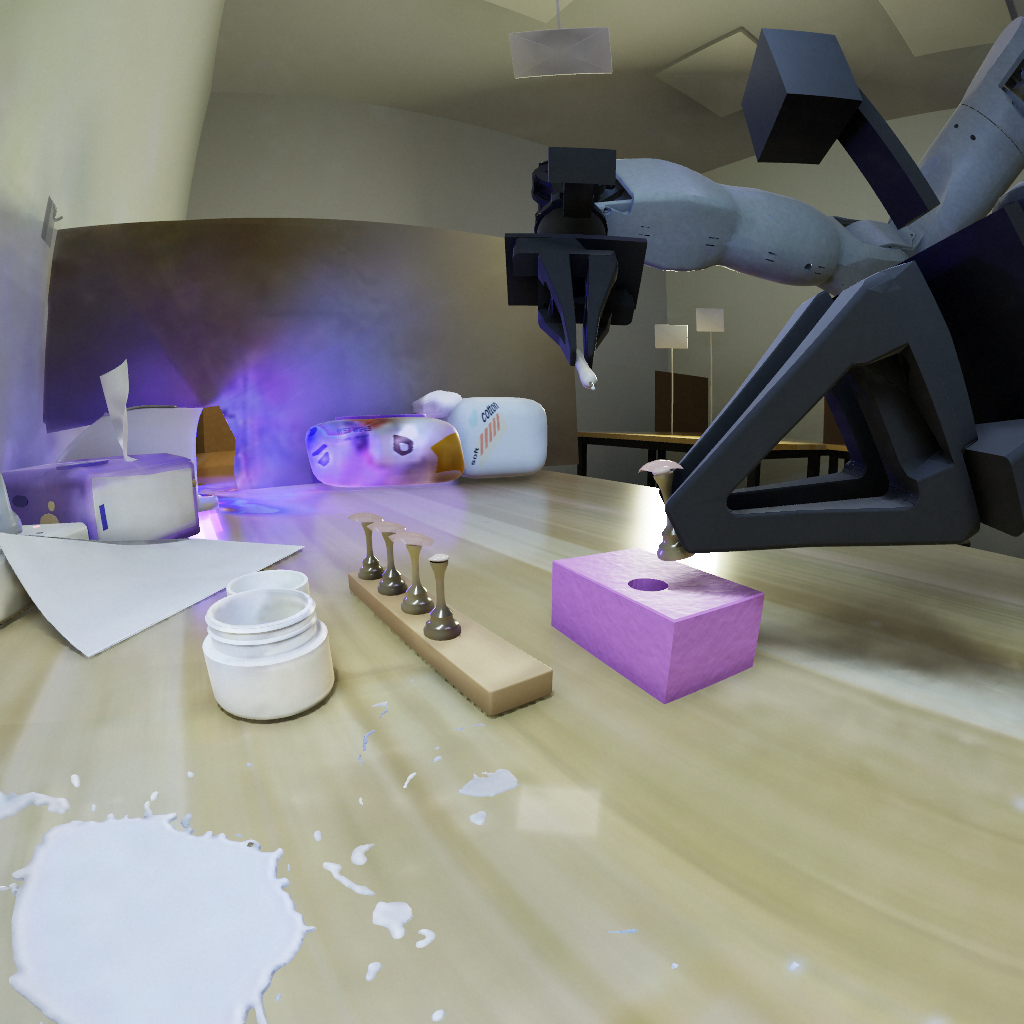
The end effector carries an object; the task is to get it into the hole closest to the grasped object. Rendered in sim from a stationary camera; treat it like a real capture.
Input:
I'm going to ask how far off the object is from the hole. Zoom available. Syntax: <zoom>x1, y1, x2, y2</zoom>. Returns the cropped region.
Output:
<zoom>590, 400, 800, 610</zoom>
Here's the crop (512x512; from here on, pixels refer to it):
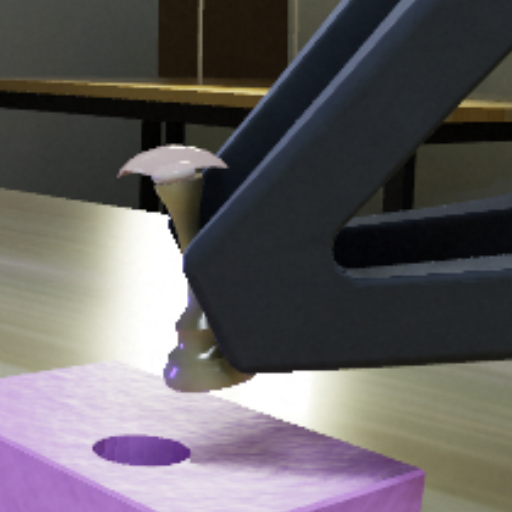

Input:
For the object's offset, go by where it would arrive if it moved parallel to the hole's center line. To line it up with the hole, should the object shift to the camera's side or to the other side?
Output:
the other side

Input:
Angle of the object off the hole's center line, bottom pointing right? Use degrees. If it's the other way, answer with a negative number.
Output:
13.1

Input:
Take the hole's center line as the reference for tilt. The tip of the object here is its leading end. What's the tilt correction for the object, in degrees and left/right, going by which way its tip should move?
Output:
13.1° left
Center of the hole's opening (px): [141, 450]
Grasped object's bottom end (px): [213, 377]
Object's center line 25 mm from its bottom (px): [174, 157]
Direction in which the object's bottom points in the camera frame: [0.23, 0.96, 0.15]
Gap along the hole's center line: 10.5 mm
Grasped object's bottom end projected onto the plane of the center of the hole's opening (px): [206, 465]
